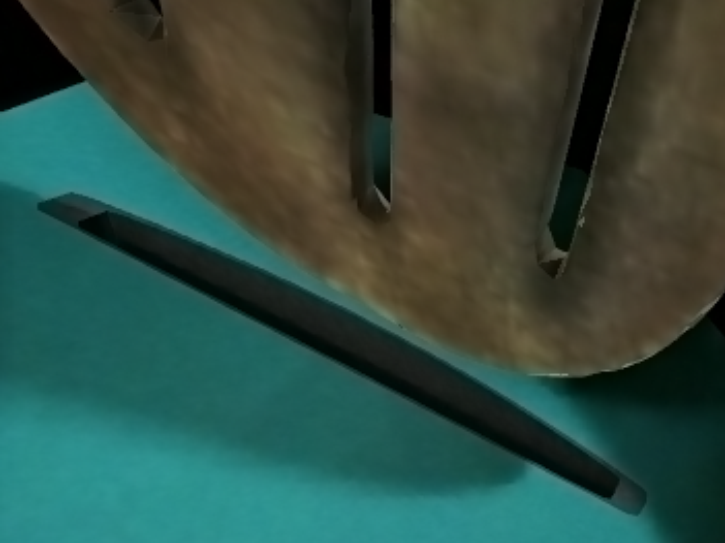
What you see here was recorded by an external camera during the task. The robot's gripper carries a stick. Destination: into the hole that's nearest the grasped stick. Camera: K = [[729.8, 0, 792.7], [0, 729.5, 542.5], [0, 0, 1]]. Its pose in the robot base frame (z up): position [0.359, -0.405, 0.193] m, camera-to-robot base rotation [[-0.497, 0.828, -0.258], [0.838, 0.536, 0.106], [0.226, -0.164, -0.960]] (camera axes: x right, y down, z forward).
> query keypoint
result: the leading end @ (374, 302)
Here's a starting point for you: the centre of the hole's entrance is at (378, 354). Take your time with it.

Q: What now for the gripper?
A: Swing the stick's rear end 6.2° away from the camera, pivoting on its leading end. Move the stick 2 mm towards the camera. Then slide it straight in.

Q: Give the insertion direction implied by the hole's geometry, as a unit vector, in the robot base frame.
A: [0.44, 0.00, -0.90]

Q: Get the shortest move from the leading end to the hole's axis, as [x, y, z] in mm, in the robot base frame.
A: [1.0, 1.2, 0.5]

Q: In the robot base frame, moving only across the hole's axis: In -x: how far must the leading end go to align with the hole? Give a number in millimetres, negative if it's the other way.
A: -1
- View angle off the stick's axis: 40.3°
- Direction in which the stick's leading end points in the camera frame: [-0.44, 0.41, 0.80]
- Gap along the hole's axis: 5 mm
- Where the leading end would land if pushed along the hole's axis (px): (375, 341)
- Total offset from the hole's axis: 2 mm
